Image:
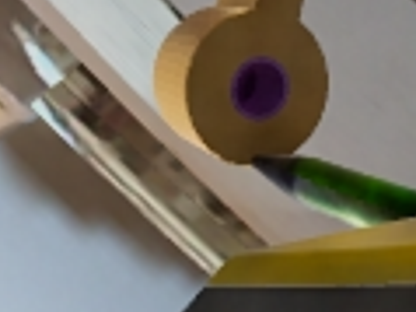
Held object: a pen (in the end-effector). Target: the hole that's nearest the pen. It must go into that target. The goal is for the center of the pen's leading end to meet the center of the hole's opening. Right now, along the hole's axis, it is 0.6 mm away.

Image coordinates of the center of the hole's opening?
(260, 88)

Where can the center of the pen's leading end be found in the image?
(254, 160)

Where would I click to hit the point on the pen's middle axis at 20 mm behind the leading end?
(304, 179)

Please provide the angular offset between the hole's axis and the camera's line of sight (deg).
26

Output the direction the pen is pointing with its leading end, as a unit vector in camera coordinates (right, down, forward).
[-0.61, -0.17, 0.77]

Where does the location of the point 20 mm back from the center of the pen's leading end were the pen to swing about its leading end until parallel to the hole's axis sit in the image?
(296, 181)

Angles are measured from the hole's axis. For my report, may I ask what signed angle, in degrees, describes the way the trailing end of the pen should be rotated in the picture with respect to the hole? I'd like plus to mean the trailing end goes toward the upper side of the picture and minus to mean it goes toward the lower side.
-3°

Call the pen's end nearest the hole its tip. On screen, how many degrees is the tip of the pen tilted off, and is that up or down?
3°, down

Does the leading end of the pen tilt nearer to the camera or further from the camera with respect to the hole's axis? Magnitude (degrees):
5° nearer

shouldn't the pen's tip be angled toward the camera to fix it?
no
